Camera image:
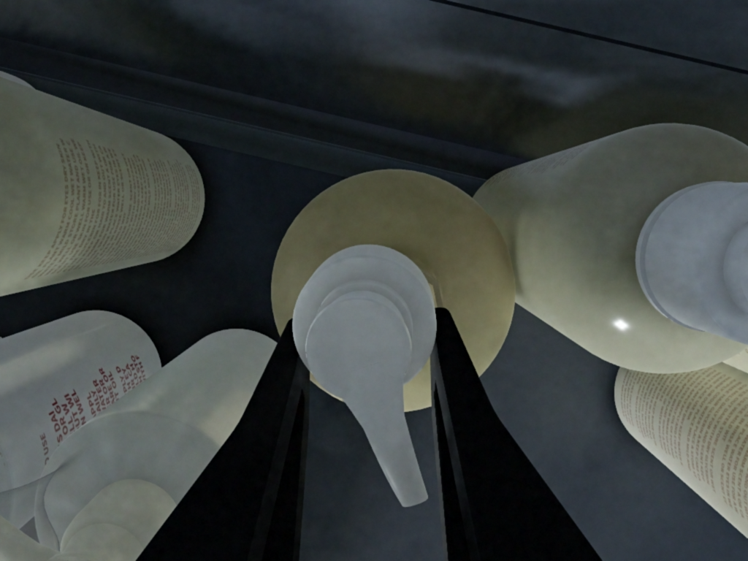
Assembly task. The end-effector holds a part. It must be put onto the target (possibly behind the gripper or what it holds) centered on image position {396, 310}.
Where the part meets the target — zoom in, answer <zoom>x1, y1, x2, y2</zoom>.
<zoom>210, 170, 470, 430</zoom>
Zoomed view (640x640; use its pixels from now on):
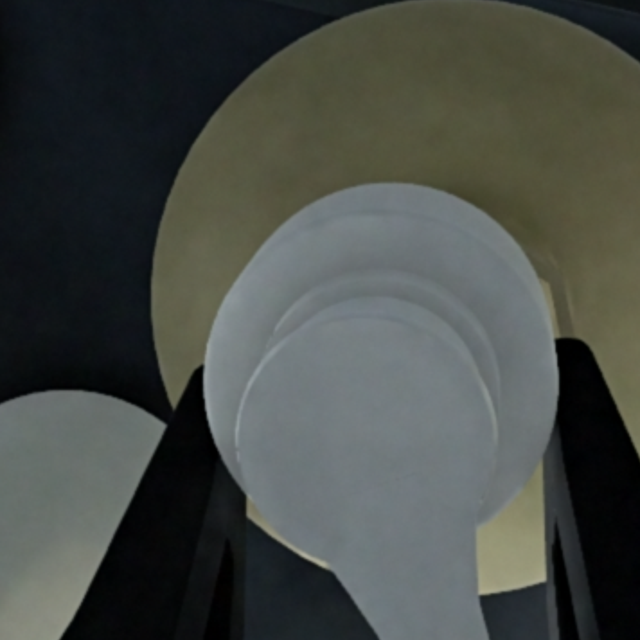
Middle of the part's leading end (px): [391, 341]
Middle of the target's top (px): [458, 344]
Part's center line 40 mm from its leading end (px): [364, 446]

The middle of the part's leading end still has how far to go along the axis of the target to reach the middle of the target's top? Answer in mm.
Hard to tell from nearly end-on: probably 0 to 17 mm. A look from the side would settle it.
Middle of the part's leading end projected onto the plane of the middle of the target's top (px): [393, 327]
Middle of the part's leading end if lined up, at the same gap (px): [461, 360]

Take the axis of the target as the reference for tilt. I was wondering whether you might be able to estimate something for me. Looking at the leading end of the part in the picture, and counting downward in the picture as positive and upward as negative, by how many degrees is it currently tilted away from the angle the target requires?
-2°

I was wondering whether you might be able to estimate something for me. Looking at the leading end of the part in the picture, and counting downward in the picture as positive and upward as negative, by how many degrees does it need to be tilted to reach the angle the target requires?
+2°

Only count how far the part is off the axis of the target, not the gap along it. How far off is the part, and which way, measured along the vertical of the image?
2 mm toward the top

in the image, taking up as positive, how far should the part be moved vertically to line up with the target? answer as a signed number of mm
-2 mm

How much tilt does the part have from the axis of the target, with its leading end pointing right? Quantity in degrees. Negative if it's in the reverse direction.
+2

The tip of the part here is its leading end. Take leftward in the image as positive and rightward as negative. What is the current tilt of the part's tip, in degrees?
-2°
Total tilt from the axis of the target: 3 deg
